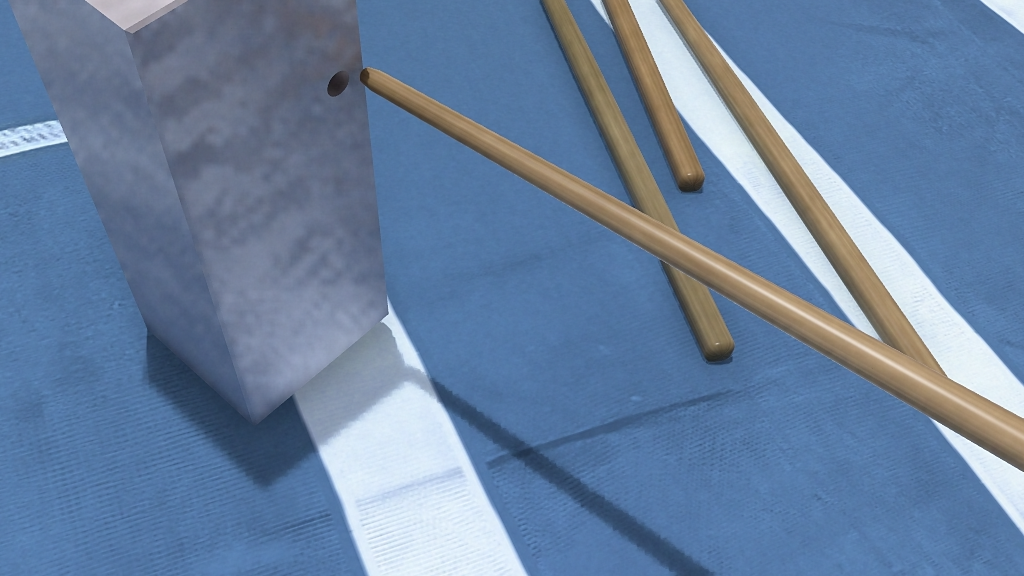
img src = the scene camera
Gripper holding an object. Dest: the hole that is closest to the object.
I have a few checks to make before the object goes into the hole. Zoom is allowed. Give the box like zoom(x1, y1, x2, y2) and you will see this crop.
zoom(290, 0, 520, 230)
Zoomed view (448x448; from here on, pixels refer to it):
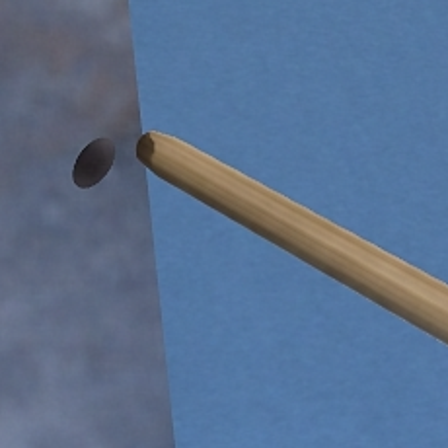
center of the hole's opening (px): (94, 163)
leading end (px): (142, 143)
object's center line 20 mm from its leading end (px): (315, 240)
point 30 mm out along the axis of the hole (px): (339, 337)
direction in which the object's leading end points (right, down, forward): [-0.79, -0.49, 0.36]
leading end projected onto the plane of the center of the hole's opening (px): (133, 136)
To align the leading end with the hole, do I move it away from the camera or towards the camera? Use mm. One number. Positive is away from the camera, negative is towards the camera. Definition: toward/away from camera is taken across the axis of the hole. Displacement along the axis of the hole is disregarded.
-3
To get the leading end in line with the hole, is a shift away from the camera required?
no
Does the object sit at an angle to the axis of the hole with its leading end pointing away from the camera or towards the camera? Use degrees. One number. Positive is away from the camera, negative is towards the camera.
-1.1
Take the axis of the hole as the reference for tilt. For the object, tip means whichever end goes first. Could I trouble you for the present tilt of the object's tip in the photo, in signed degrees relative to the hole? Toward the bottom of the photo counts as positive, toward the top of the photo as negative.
+4.7°
